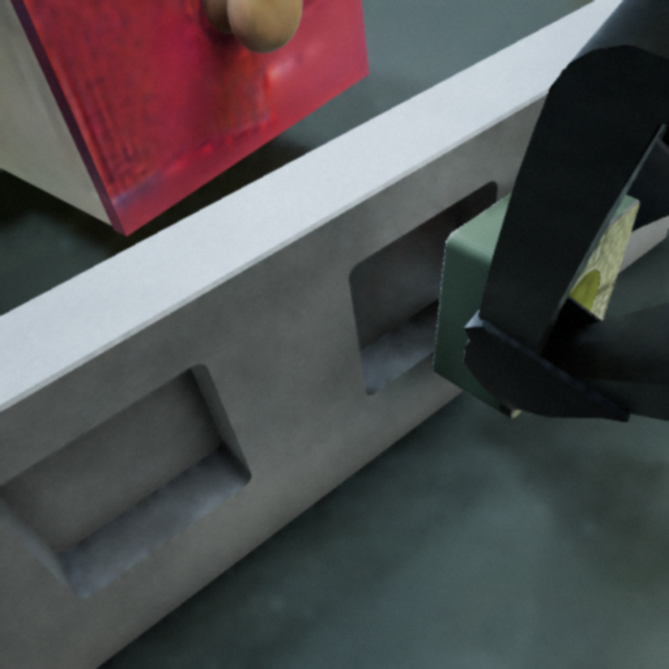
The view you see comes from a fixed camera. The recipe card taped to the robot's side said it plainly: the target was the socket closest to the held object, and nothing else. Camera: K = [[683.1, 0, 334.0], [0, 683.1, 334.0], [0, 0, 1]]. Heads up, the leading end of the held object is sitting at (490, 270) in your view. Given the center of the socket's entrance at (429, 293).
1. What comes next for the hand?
Swing the held object's rear end 6° toward the bottom of the picture and 6° nearer to the camera, pivoting on its leading end. Roll it 8° anticlockwise, as seen from its rear end. Move the held object 11.3 mm toward the bottom of the picture and 7.0 mm nearer to the camera. Then slide it straight in.
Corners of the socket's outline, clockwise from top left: (347, 269), (498, 176), (490, 310), (366, 399)
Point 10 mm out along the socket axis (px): (462, 316)
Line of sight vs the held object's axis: 67°
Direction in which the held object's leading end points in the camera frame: [-0.72, -0.46, 0.53]
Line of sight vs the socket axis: 57°
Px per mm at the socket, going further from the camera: 2.5
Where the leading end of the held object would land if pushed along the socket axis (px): (472, 259)
